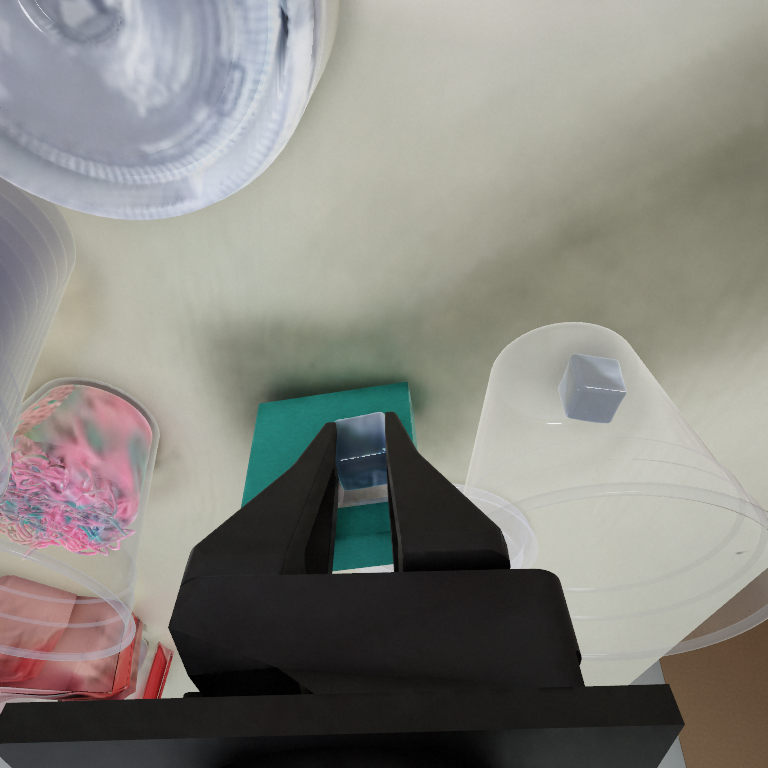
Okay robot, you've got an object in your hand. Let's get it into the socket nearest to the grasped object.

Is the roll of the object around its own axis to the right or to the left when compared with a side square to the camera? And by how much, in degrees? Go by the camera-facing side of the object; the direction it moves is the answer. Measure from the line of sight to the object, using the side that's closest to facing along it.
11° left

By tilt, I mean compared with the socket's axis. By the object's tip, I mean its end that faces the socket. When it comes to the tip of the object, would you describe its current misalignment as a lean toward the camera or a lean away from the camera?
Away

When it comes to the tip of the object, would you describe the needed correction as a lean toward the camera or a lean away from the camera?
Toward

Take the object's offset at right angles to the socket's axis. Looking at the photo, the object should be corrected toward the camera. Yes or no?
No

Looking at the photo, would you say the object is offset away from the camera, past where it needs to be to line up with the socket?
No

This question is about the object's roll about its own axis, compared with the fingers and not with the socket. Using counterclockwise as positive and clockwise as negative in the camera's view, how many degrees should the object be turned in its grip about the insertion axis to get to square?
-5°

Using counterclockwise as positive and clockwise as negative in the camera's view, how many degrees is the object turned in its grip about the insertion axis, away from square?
+5°

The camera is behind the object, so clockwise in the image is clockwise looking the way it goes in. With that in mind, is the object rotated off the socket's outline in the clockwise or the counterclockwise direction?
It's rotated off in the counterclockwise direction.

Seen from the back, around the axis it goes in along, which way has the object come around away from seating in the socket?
Counterclockwise

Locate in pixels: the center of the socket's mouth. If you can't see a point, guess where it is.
[365, 475]

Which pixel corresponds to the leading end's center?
[369, 466]

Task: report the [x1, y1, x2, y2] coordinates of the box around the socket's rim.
[334, 448, 397, 503]

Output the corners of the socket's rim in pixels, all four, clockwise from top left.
[336, 456], [394, 448], [397, 495], [334, 503]

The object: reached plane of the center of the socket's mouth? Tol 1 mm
No

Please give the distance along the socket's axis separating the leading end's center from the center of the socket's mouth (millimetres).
6.2

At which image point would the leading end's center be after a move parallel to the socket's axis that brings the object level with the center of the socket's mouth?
[372, 477]
